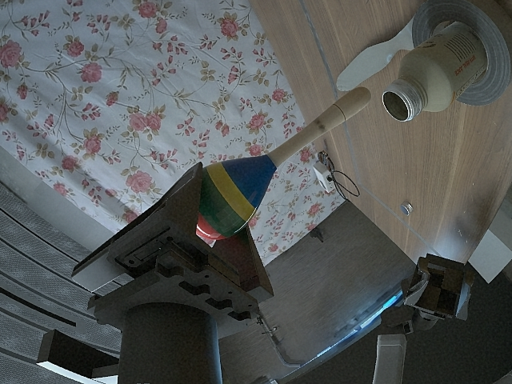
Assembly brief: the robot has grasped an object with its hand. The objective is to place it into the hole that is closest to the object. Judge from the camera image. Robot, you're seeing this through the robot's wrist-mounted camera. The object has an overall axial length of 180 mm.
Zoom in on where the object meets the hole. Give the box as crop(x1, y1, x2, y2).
crop(290, 10, 450, 170)
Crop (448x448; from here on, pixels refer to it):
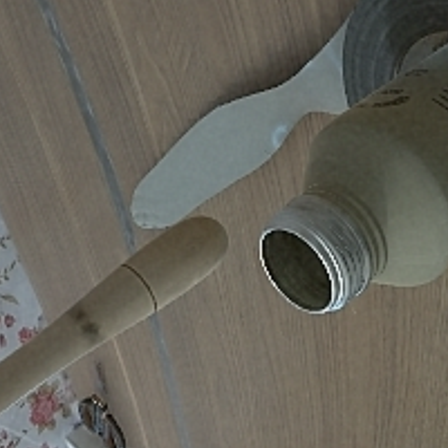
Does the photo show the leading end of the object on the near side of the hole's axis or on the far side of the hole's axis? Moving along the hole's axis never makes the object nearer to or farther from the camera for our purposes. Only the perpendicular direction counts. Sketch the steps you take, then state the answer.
Leading end at (221, 228), hole at (295, 271)
Gap along the axis ≈ 21.1 mm
Pushed straight in, it lands at (265, 197)
Its miss has a component of 20.5 px to the near side
Scale that way ≈ 1.81 px/mm
Offset = 20.5 / 1.81 = 11.3 mm
=> near side
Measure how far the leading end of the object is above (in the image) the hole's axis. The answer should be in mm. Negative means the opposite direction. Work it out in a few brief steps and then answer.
Leading end at (221, 228), hole at (295, 271)
Gap along the axis ≈ 21.1 mm
Pushed straight in, it lands at (265, 197)
Its miss has a component of 77.1 px toward the top of the picture
Scale that way ≈ 3.23 px/mm
Offset = 77.1 / 3.23 = 23.9 mm
=> 23.9
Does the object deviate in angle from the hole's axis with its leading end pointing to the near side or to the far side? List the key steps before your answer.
Leading end at (221, 228)
50 mm back along its center line: (94, 319)
If it were straight, that would be at (98, 317)
The difference has a component of 4.9 px to the far side
At about 1.32 px/mm, that's 4.9 / 1.32 = 3.7 mm
Its tail end leans asin(3.7 / 50) = 4° that way, so its leading end points to the near side
=> near side
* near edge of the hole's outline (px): (318, 256)
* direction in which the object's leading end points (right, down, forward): [0.80, -0.59, -0.06]
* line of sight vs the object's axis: 61°
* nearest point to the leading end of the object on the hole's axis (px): (253, 304)
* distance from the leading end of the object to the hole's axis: 26.4 mm
